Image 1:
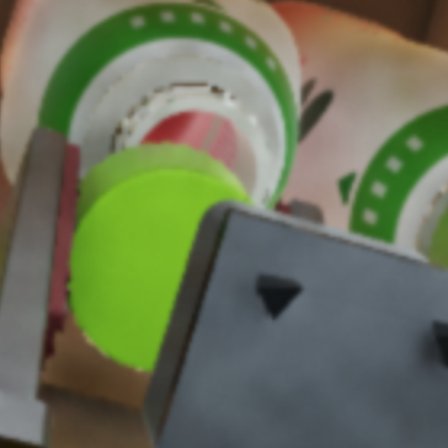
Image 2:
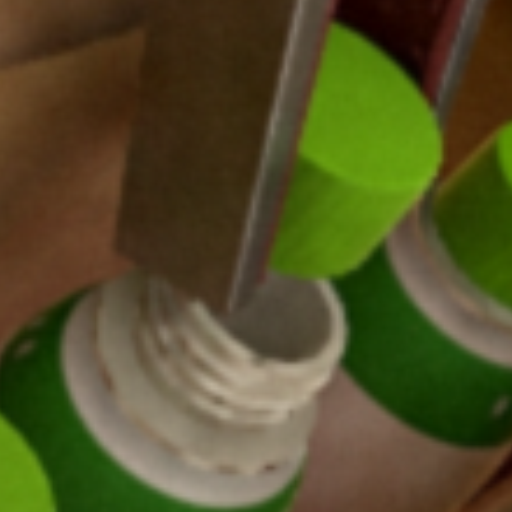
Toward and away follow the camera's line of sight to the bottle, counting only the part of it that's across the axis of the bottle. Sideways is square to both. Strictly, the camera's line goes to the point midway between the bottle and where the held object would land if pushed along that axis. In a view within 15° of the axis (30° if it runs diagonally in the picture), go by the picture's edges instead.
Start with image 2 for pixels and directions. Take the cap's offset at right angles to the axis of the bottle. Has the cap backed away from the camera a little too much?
Yes

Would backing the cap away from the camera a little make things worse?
Yes

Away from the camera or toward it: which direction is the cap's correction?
Toward the camera.

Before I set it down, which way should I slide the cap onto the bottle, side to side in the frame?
Right
